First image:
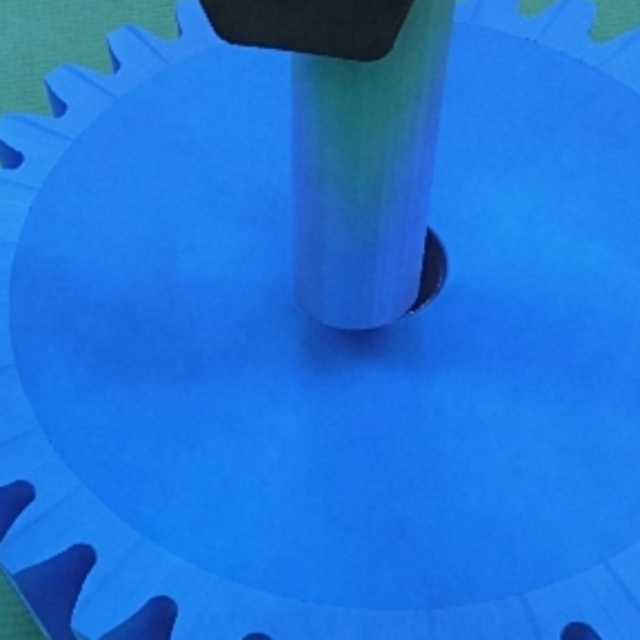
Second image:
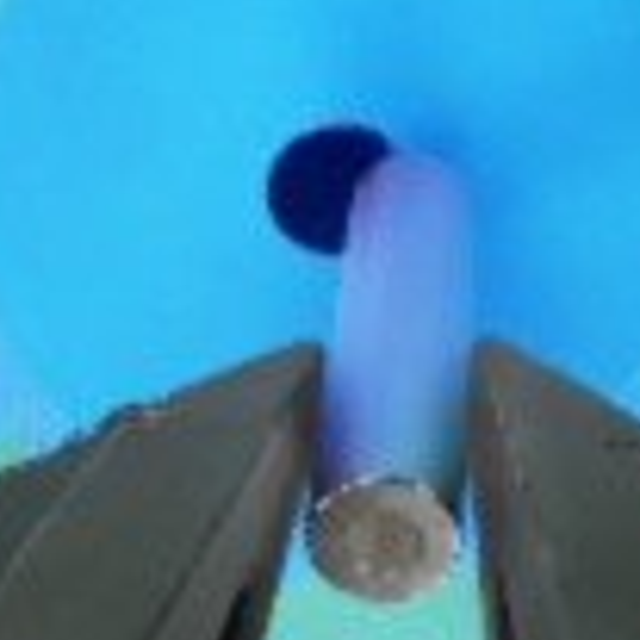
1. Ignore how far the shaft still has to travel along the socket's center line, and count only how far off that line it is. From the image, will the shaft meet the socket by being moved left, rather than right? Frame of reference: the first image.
No
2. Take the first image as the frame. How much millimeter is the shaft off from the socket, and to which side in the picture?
1.7 mm to the left
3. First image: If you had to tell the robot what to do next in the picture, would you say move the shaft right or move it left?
I'd say move it right.
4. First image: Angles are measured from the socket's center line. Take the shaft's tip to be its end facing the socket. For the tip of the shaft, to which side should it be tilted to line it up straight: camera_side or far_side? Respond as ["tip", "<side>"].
["tip", "far_side"]
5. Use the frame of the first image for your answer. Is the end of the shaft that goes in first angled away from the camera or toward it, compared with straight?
toward
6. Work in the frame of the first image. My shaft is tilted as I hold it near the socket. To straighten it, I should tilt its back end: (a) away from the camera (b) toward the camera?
b
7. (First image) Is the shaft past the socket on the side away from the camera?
No
